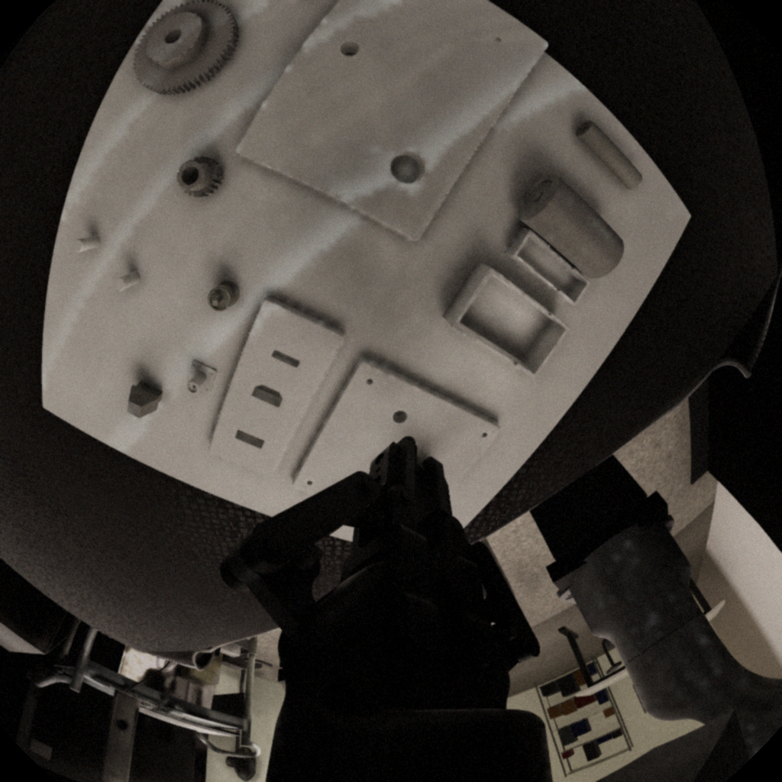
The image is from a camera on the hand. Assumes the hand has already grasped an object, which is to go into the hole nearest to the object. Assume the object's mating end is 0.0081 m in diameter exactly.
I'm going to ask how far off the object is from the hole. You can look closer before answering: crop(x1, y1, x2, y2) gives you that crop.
crop(350, 380, 450, 480)
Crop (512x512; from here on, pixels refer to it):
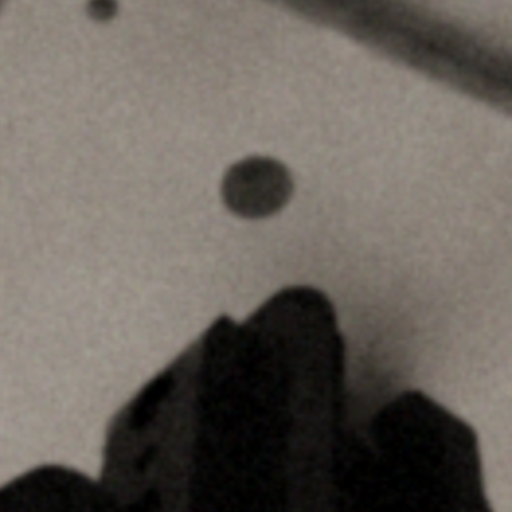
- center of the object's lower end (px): [297, 315]
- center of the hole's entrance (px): [257, 188]
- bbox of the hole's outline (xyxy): [221, 157, 292, 217]
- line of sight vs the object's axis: 33°
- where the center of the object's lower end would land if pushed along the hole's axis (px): [260, 171]
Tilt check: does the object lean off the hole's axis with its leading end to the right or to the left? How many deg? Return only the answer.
right, 5°
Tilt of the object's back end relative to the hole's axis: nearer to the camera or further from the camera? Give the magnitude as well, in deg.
nearer, 5°
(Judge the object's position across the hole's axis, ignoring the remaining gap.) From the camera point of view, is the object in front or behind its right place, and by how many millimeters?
In front, 2.2 mm
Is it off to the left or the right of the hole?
right
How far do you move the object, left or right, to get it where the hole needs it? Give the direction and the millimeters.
0.9 mm left
